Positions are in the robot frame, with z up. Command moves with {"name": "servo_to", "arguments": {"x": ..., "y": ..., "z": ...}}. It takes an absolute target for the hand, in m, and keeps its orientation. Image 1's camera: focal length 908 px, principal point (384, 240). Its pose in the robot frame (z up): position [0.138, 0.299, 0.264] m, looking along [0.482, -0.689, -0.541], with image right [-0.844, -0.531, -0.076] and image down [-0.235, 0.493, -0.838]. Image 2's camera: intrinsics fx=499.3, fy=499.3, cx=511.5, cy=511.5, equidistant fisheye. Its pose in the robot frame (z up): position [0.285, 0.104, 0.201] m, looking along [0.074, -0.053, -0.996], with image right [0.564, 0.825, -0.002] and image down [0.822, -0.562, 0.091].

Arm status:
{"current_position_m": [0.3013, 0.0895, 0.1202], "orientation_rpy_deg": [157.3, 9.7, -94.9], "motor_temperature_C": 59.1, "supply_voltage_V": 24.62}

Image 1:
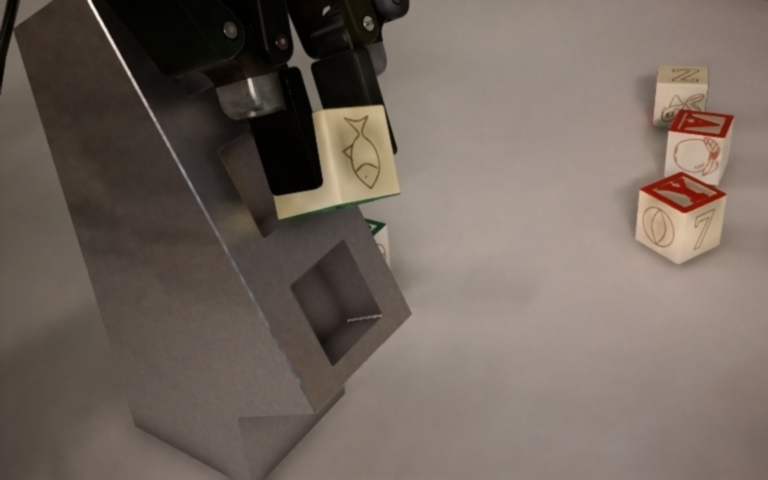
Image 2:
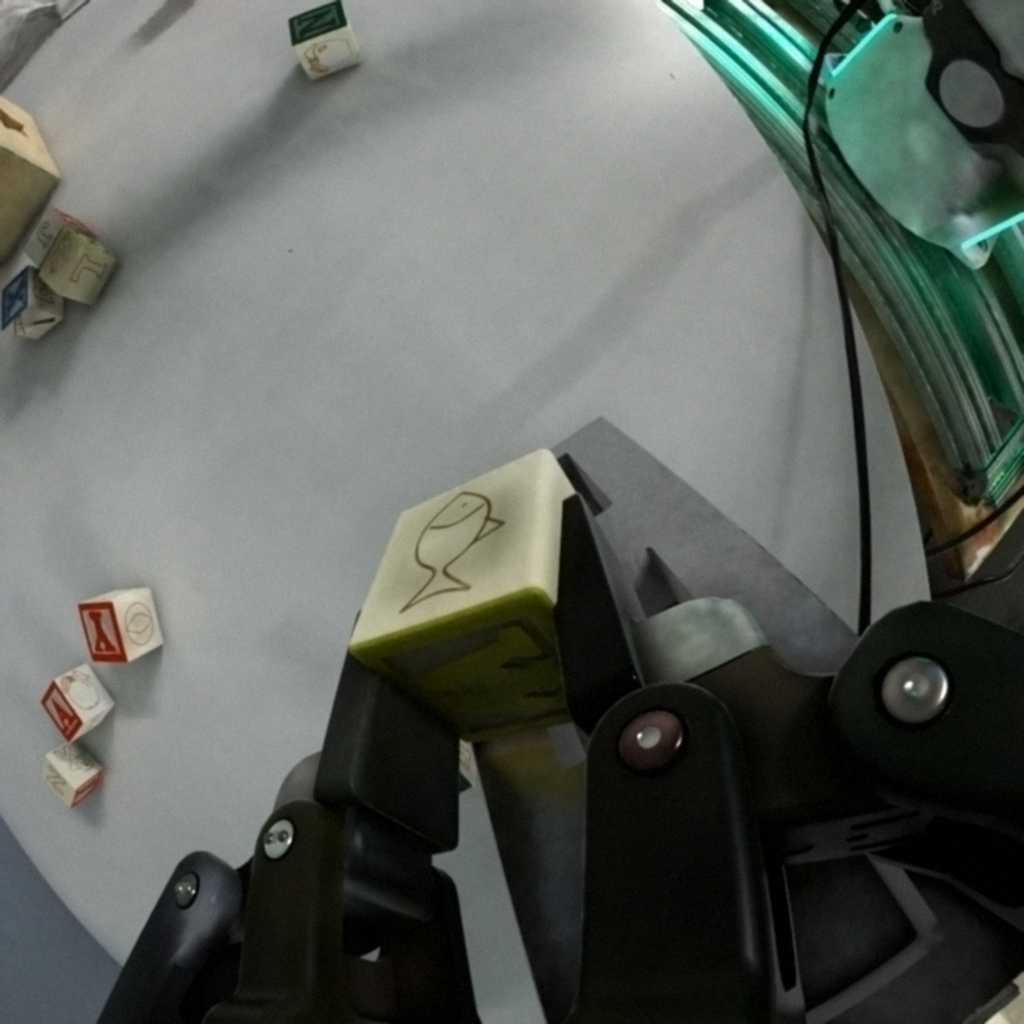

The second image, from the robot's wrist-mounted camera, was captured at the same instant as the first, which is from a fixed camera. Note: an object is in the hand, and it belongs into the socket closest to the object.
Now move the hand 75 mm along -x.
{"name": "servo_to", "arguments": {"x": 0.2263, "y": 0.0895, "z": 0.1202}}
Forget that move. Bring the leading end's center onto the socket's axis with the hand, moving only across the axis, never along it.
{"name": "servo_to", "arguments": {"x": 0.3035, "y": 0.0998, "z": 0.1247}}
